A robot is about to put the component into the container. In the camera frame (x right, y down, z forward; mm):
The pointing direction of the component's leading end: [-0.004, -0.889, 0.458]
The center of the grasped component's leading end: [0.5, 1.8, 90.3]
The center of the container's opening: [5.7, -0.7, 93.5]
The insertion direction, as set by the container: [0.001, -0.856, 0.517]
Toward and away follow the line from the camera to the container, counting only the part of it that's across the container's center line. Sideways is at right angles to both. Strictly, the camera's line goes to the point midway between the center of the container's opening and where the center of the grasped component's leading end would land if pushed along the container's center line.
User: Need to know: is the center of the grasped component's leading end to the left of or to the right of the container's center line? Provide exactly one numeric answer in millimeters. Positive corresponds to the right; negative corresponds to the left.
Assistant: -5

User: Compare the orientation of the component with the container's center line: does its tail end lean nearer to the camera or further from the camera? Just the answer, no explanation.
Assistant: further

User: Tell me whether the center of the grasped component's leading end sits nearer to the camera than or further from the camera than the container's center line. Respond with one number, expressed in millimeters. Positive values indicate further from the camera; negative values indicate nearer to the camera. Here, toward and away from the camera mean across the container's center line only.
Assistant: -2
